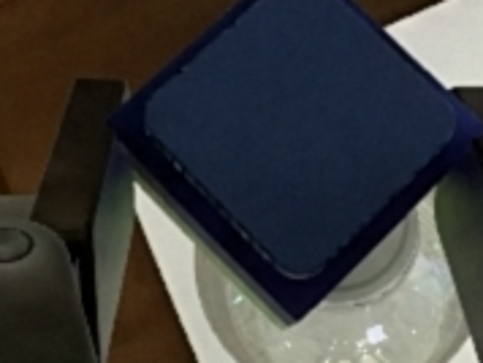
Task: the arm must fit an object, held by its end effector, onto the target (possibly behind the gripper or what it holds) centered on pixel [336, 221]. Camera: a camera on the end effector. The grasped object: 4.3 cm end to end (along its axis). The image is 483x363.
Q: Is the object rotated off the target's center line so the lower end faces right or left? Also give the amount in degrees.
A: Left, 7°
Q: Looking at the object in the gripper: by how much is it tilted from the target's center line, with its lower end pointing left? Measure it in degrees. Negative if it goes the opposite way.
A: +7
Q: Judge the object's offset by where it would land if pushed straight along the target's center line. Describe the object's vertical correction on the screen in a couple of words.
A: Move it down
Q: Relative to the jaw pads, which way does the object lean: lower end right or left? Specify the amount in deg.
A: 0°
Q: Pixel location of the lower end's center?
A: (282, 182)
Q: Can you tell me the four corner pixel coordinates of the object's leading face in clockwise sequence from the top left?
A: (131, 177), (283, 39), (432, 183), (282, 332)
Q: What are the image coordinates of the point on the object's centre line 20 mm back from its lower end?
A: (289, 157)
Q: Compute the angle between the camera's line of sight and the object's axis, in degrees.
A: 10°
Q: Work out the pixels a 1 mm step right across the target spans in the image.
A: 6.0
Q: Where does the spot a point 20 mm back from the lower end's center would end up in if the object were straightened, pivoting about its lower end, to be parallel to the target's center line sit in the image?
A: (271, 151)
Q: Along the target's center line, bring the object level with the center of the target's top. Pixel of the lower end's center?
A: (292, 210)
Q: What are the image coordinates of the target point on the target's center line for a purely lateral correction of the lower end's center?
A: (332, 195)
